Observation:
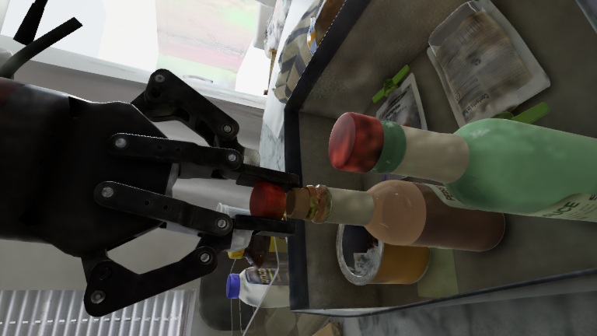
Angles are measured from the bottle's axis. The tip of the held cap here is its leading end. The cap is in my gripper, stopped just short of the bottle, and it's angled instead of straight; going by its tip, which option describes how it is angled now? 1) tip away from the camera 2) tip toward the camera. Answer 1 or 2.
1
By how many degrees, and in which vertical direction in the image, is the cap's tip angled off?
5° down
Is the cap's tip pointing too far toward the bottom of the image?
Yes
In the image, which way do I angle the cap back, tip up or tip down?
Tip up
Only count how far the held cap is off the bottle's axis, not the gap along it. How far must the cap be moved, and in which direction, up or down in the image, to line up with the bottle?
2.6 mm up
